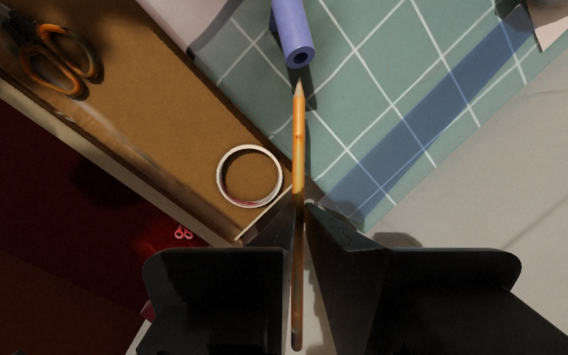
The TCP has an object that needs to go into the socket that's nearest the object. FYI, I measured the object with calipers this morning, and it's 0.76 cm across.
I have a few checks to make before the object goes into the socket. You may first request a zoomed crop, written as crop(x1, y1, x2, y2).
crop(240, 30, 340, 130)
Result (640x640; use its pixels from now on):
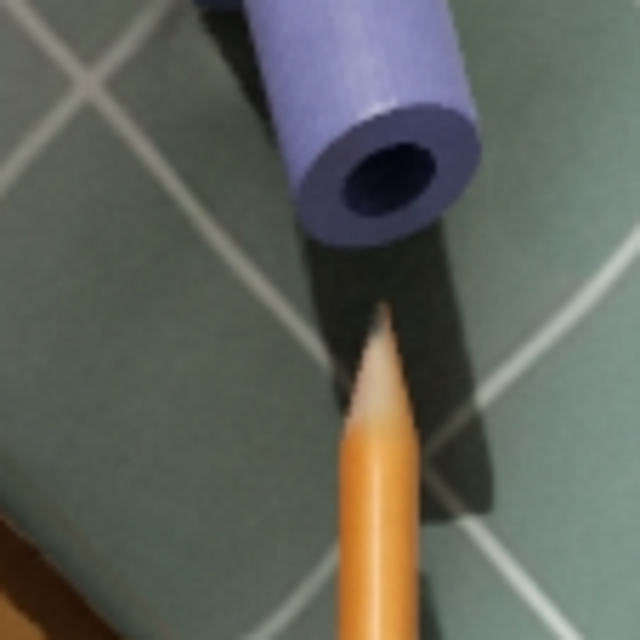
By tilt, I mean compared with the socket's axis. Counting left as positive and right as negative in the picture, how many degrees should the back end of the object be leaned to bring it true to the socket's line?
-14°
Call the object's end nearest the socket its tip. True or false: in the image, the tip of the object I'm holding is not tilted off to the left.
True
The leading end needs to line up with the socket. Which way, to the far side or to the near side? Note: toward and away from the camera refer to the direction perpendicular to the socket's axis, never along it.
Near side
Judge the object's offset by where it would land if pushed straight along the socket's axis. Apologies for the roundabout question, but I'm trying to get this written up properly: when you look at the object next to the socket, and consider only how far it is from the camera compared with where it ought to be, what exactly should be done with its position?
Move it closer to the camera
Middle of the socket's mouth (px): (388, 181)
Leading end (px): (381, 298)
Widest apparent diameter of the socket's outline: 102 px
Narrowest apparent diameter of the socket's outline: 63 px
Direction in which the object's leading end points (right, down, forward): [0.01, -1.00, -0.01]
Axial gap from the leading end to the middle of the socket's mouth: 0.0070 m
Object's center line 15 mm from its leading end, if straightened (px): (418, 449)
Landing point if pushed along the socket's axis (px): (363, 229)
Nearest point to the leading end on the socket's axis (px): (406, 254)
